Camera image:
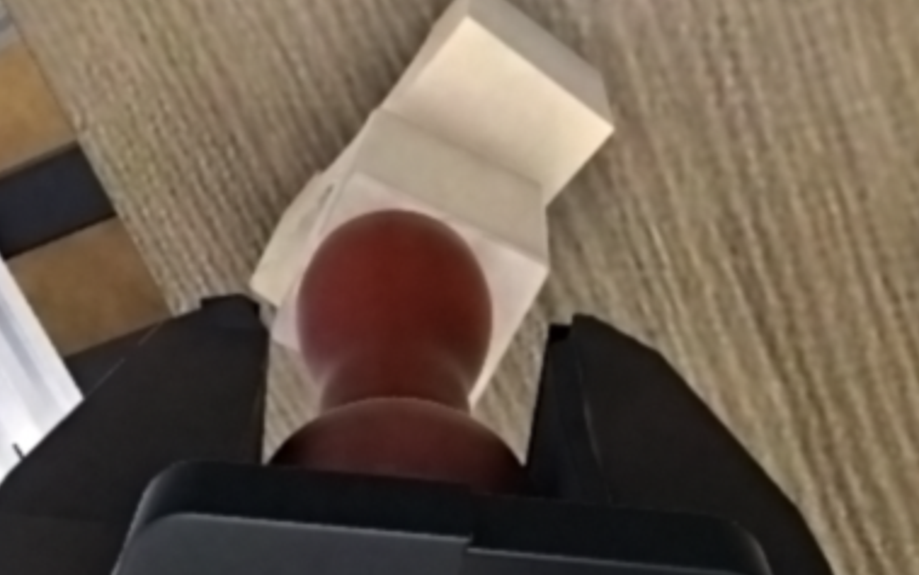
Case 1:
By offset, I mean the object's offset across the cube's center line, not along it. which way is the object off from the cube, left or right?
left

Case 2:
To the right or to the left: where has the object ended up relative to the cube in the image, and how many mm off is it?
To the left, 2.3 mm

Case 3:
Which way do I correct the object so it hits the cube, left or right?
right

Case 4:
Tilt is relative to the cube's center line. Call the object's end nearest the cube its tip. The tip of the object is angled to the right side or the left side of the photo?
It is angled to the left side.

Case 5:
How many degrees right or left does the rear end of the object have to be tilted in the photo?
6.2° left.

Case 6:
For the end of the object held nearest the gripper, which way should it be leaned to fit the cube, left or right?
left

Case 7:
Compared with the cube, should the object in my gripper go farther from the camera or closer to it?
It should go farther from the camera.
